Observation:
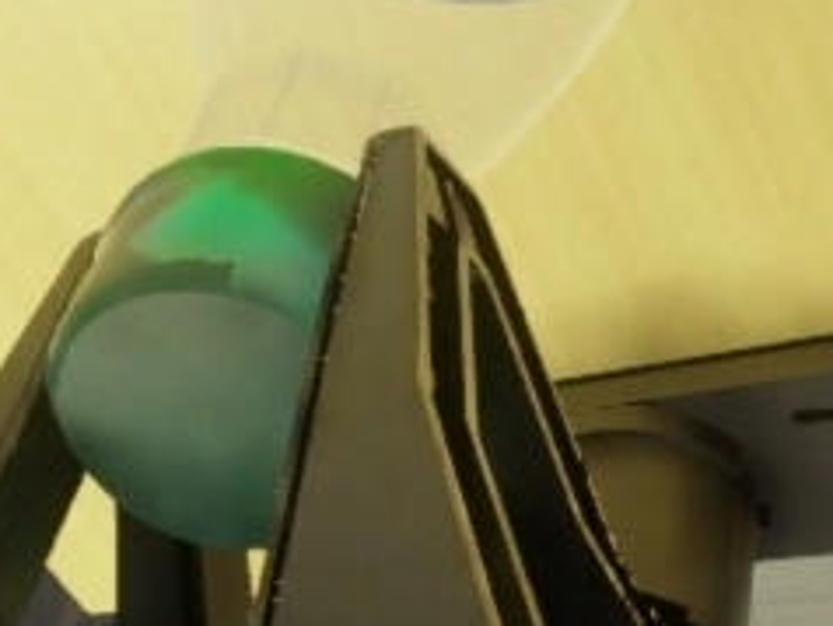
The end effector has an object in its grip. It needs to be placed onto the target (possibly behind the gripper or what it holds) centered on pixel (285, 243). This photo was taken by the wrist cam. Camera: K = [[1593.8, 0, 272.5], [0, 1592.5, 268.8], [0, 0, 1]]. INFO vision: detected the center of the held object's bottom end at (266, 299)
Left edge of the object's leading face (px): (103, 233)
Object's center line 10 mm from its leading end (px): (240, 365)
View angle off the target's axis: 44°
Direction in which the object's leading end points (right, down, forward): [0.22, -0.55, 0.80]
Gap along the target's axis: 0.0052 m
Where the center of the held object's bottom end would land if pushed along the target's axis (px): (281, 262)
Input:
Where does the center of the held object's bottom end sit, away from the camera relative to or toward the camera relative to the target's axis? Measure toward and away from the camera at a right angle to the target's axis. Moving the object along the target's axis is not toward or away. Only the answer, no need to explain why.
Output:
Away
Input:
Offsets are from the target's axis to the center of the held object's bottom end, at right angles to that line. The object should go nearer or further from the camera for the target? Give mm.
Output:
Nearer, 2.4 mm.
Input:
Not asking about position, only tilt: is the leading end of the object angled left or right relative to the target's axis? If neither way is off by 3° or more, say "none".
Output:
none
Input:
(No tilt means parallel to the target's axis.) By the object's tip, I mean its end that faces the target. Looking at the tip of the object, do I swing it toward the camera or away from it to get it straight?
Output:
Toward
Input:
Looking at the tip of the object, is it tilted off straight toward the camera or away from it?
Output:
Away
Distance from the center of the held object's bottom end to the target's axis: 0.0024 m
